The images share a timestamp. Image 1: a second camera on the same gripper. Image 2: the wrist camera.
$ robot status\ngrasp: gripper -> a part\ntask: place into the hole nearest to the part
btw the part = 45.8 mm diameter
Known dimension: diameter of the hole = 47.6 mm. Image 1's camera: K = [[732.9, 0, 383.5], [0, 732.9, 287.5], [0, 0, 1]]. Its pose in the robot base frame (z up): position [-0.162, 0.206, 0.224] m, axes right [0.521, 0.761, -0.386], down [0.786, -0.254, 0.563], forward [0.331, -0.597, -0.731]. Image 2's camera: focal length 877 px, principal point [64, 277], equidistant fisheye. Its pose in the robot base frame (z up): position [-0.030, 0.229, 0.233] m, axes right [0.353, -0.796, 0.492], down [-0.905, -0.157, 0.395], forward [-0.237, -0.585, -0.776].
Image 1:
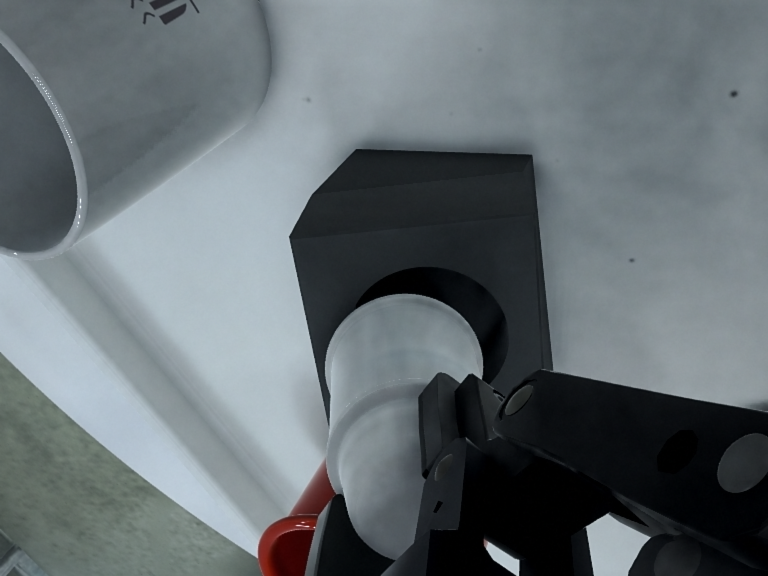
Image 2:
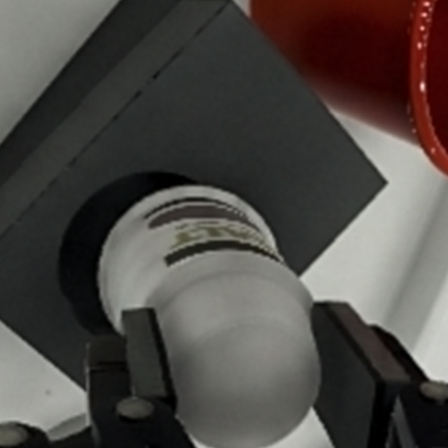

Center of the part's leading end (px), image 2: [189, 274]
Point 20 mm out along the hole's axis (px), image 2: [172, 288]
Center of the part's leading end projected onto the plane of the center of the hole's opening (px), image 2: [182, 267]
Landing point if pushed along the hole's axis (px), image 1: [405, 356]
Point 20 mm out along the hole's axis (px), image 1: [425, 377]
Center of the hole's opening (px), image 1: [427, 340]
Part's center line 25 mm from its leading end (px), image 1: [407, 408]

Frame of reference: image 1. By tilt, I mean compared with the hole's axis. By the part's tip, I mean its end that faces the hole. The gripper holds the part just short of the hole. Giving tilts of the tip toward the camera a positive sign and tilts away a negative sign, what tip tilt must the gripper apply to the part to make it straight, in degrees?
+6.7°

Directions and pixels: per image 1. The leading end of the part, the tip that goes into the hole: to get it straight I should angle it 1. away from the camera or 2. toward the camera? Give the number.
2

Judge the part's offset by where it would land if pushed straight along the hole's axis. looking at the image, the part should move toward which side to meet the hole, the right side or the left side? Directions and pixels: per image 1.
the right side

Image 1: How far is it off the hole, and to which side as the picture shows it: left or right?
6 mm to the left

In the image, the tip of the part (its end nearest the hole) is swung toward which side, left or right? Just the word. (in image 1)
left

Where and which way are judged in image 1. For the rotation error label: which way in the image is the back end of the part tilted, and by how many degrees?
Right, 5.3°

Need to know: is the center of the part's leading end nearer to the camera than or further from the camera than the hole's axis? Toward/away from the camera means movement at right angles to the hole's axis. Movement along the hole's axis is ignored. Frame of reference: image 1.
Further

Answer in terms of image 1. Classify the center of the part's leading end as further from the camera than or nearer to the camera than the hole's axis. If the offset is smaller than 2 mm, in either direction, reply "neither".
Further
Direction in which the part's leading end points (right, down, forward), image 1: [-0.02, -0.33, 0.94]
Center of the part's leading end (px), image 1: [403, 366]
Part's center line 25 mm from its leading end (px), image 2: [206, 307]
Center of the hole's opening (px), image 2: [150, 263]

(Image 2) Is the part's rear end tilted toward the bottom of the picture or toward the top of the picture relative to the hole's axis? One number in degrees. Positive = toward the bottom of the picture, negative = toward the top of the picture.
-0.7
